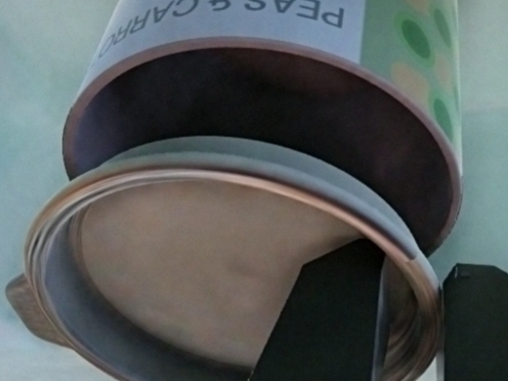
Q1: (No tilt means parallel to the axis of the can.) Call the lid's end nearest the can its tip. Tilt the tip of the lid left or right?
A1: Left
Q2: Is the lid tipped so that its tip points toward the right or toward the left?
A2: Its tip points toward the right.
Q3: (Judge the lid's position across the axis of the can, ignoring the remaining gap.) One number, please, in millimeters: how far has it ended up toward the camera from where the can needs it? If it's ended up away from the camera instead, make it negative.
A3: -11.5 mm
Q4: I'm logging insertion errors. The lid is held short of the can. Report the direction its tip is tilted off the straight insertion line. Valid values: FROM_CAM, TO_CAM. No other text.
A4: FROM_CAM
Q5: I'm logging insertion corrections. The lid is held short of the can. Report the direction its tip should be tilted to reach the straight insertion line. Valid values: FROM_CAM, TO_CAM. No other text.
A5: TO_CAM
